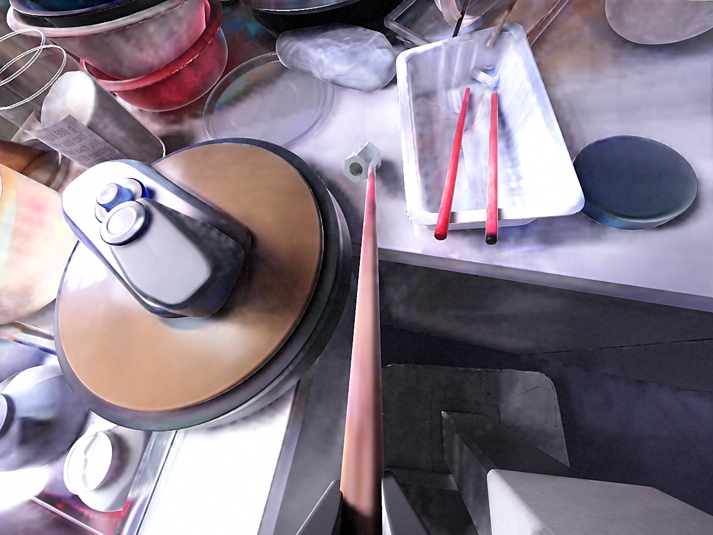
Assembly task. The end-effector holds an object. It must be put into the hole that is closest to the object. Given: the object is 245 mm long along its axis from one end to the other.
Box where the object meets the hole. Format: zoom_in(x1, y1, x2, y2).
zoom_in(320, 120, 420, 220)
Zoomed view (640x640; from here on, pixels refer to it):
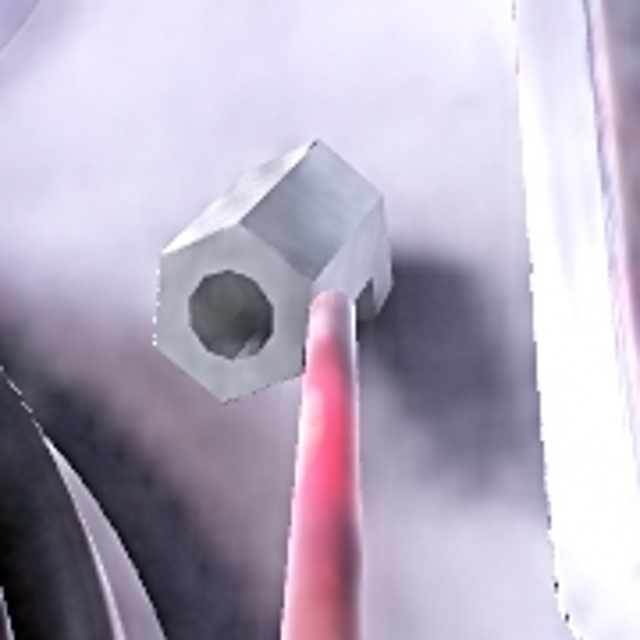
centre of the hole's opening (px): (231, 316)
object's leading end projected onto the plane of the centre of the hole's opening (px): (337, 304)
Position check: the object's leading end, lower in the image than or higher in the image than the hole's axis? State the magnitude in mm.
higher, 3 mm
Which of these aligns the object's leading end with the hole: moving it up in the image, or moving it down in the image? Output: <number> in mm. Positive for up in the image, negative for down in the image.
-3
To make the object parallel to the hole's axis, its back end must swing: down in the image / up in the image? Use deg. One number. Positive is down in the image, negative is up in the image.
-1
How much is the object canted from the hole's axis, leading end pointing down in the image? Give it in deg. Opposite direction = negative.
-1
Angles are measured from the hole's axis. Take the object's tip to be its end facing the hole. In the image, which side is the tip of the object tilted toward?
Left
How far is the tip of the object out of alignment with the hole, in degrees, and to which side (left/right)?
12 degrees, left
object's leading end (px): (332, 310)
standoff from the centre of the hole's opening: 3 mm
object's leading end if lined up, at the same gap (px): (225, 322)
